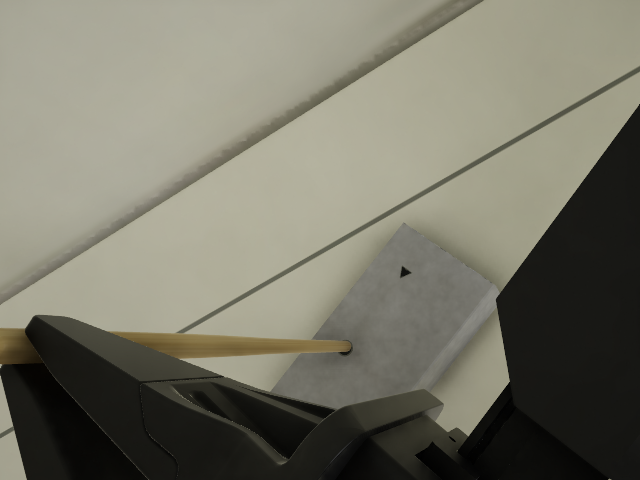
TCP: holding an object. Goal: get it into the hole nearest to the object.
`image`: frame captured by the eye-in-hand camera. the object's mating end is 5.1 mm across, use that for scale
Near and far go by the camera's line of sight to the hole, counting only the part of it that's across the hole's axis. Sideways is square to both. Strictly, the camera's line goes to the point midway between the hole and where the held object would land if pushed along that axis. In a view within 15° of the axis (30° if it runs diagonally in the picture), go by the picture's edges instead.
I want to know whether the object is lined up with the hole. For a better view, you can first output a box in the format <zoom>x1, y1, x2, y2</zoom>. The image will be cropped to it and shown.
<zoom>300, 310, 400, 410</zoom>
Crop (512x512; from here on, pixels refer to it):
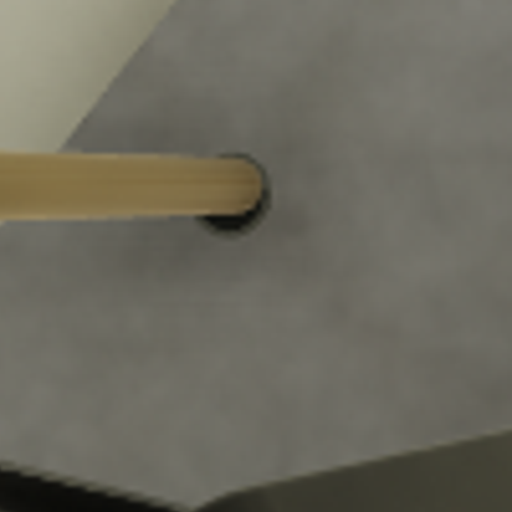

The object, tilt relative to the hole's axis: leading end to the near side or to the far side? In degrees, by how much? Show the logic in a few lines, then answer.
Leading end at (238, 185)
50 mm back along its center line: (25, 185)
If it were straight, that would be at (20, 69)
The difference has a component of 53.2 px to the near side
At about 11.47 px/mm, that's 53.2 / 11.47 = 4.6 mm
Its tail end leans asin(4.6 / 50) = 5° that way, so its leading end points to the far side
=> far side, 5°

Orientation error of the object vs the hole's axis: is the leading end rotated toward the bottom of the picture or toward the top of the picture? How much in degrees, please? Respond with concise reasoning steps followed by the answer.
Leading end at (238, 185)
50 mm back along its center line: (25, 185)
If it were straight, that would be at (20, 69)
The difference has a component of 100.2 px toward the bottom of the picture
At about 12.91 px/mm, that's 100.2 / 12.91 = 7.8 mm
Its tail end leans asin(7.8 / 50) = 9° that way, so its leading end points toward the top of the picture
=> up, 9°
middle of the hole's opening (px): (230, 195)
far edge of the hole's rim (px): (201, 179)
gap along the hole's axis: 2.1 mm
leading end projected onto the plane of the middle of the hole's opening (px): (246, 190)
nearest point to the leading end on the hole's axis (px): (222, 191)
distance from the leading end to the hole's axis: 1.6 mm
